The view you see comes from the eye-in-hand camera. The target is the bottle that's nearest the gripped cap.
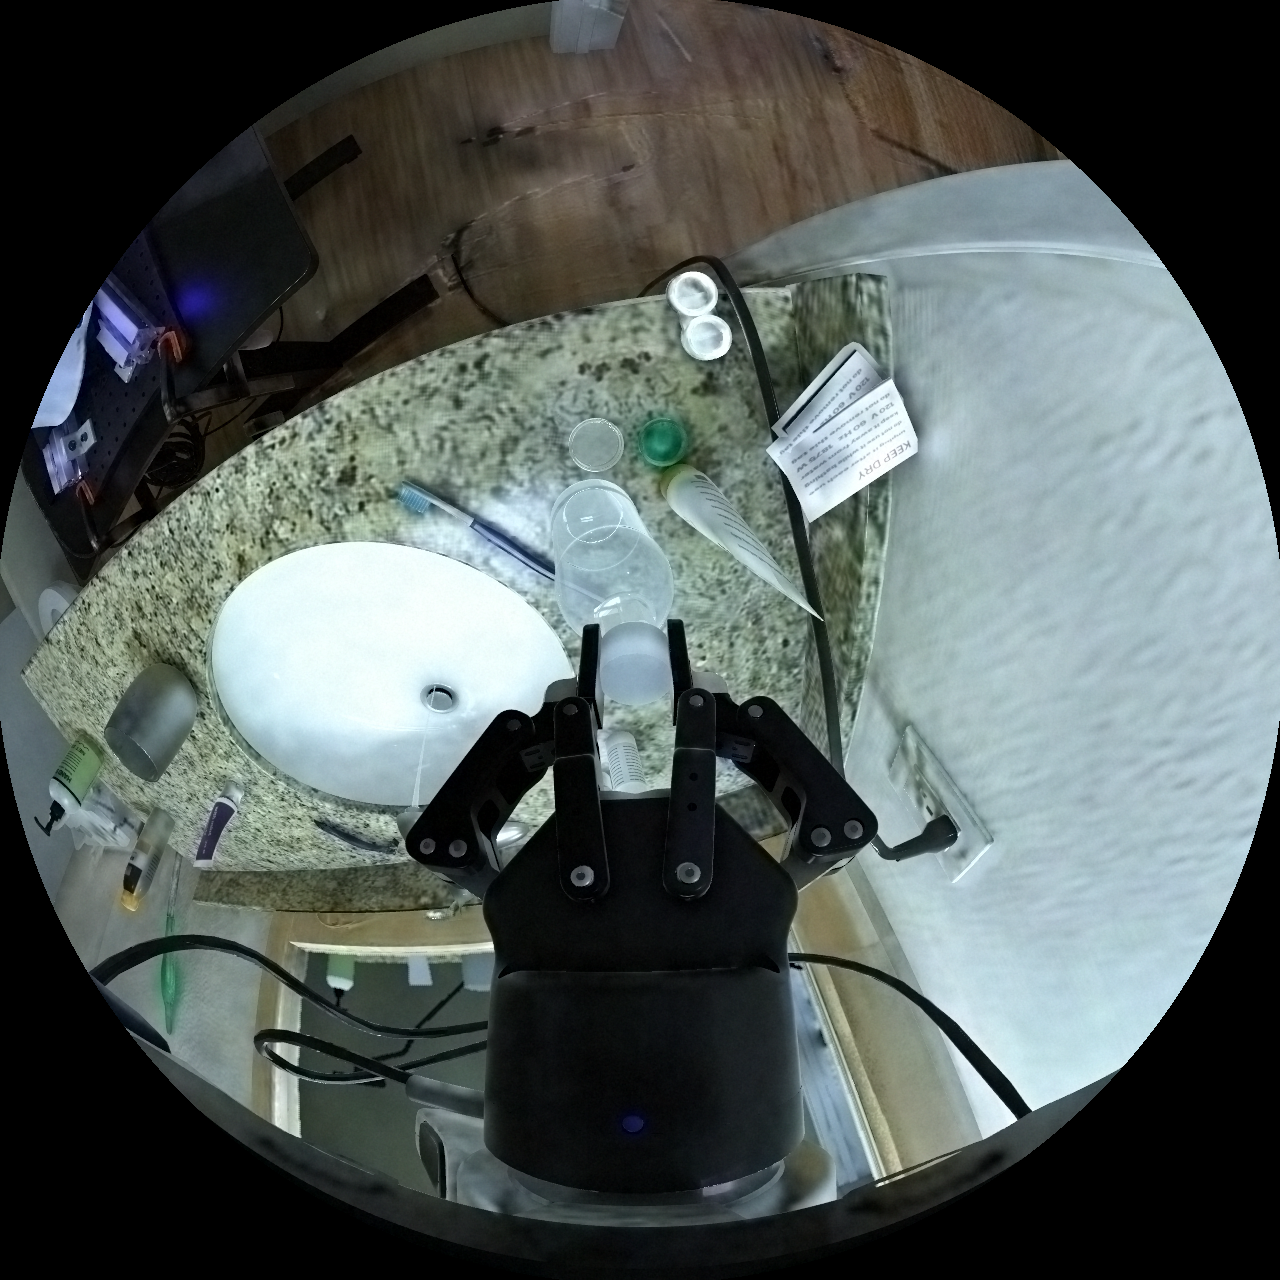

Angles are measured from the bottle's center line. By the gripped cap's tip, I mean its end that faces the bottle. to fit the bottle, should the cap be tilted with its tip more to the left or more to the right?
left
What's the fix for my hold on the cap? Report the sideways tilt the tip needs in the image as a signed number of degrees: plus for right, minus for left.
-10°
